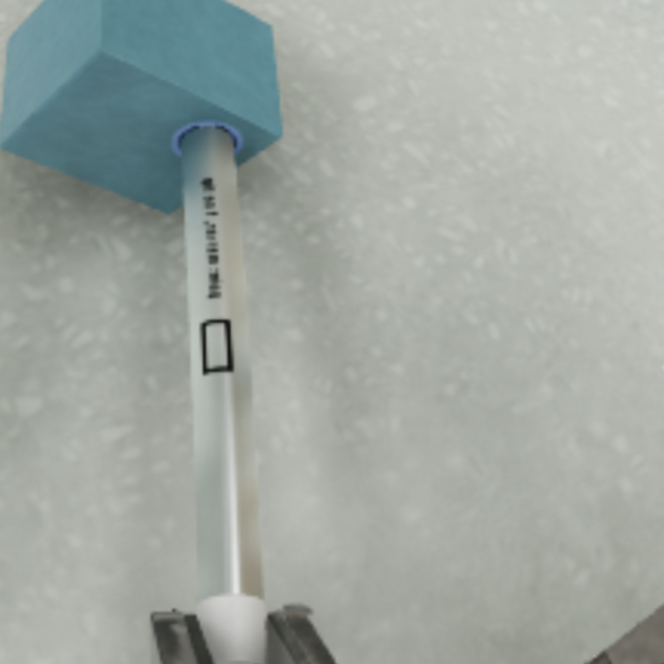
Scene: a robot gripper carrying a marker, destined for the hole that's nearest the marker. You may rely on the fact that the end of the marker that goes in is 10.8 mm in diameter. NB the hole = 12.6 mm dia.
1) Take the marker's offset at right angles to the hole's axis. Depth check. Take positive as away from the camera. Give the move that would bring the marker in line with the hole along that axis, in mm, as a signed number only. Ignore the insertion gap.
+3

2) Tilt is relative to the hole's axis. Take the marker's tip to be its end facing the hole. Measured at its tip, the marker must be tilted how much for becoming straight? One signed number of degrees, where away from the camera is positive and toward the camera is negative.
-7°

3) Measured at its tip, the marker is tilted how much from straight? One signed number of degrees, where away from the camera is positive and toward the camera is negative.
+7°
